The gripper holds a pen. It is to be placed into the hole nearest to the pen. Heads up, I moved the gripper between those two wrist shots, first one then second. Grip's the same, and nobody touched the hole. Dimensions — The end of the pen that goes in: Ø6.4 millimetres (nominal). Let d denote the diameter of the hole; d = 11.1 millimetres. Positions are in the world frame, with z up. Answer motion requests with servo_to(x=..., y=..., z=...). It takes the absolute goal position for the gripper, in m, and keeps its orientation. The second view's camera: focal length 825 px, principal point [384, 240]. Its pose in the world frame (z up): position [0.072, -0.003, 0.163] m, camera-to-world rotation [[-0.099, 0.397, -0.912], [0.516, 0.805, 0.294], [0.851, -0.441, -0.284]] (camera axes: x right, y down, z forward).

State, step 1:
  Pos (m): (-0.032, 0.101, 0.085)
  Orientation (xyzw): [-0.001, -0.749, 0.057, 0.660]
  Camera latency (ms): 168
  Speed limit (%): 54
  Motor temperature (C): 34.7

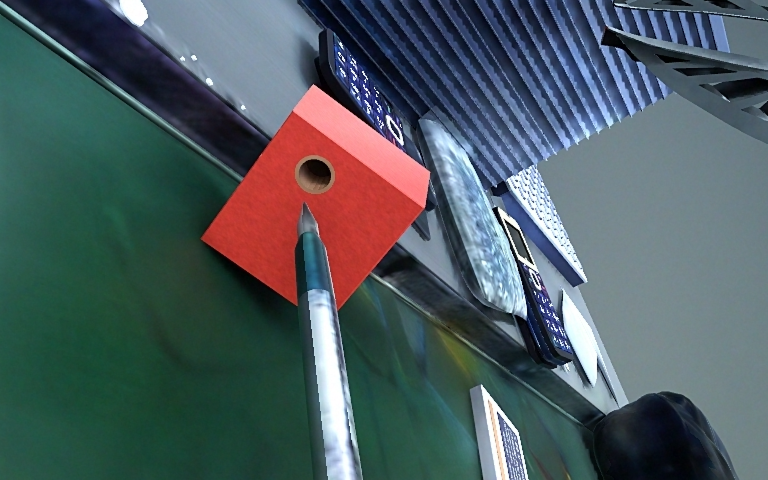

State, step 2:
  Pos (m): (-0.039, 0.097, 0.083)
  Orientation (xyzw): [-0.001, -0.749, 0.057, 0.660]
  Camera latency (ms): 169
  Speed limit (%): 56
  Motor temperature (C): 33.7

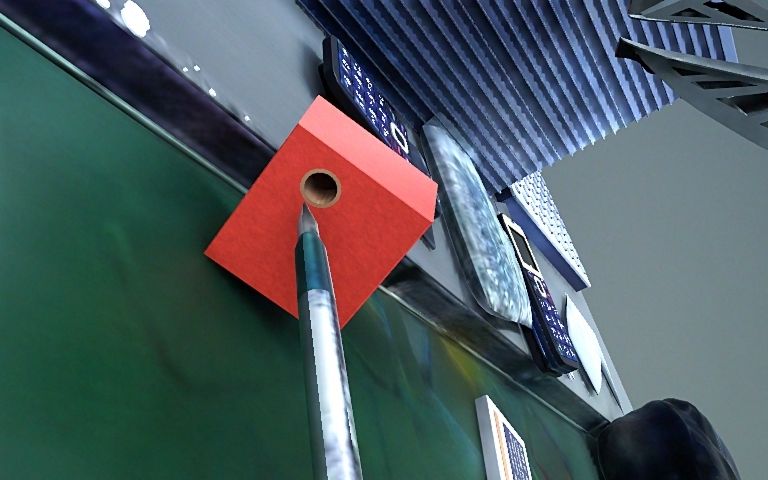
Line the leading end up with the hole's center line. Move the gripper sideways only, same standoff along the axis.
servo_to(x=-0.039, y=0.096, z=0.090)
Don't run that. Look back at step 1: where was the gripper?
(-0.032, 0.101, 0.085)
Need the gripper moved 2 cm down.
servo_to(x=-0.039, y=0.097, z=0.063)
